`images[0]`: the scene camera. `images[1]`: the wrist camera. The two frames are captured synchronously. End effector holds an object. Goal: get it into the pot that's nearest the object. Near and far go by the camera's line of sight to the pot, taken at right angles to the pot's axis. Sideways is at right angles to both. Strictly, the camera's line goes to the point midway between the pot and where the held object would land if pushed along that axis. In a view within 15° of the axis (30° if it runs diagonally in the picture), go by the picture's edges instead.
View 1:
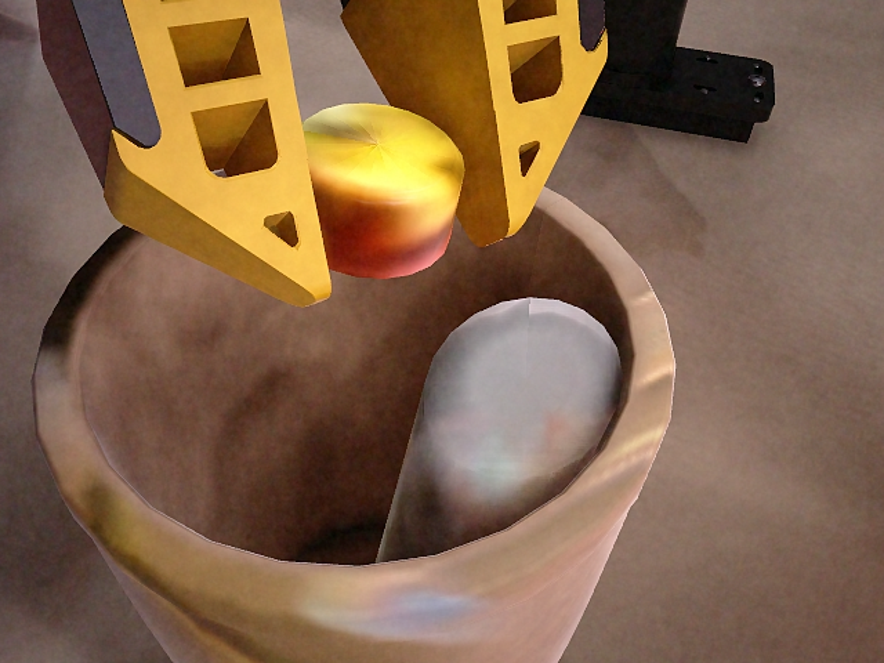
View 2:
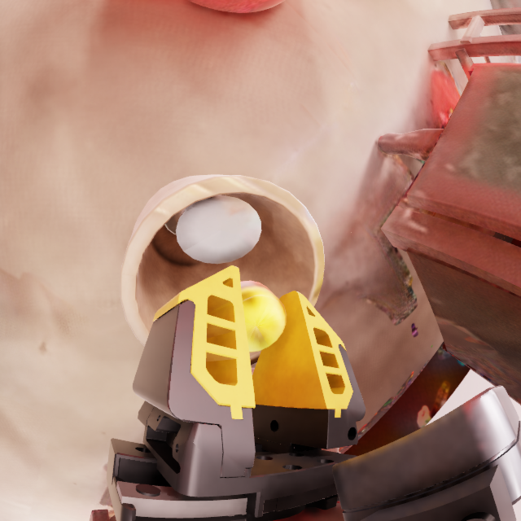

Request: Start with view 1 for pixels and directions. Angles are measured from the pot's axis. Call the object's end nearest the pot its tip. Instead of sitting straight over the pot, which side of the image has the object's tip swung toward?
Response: Left
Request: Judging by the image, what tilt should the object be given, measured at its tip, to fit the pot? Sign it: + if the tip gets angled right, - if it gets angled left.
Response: 8°
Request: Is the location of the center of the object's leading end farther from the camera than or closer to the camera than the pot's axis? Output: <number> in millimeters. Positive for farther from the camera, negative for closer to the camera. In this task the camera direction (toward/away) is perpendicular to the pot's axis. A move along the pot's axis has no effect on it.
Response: 0.7
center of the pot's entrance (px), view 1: (362, 314)
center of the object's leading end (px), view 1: (368, 223)
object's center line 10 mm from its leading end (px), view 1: (373, 178)
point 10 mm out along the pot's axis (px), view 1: (360, 278)
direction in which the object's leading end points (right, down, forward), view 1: [-0.16, 0.70, 0.70]
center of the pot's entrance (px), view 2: (234, 291)
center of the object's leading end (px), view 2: (245, 309)
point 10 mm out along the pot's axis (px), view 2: (240, 299)
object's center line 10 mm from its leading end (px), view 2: (251, 318)
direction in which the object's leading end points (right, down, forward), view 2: [-0.32, -0.25, 0.91]
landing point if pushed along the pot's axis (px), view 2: (231, 289)
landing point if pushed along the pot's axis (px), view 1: (372, 311)
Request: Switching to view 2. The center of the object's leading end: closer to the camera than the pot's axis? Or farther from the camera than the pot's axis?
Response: closer
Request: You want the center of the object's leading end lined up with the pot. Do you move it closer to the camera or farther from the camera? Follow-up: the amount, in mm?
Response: 2.0 mm farther
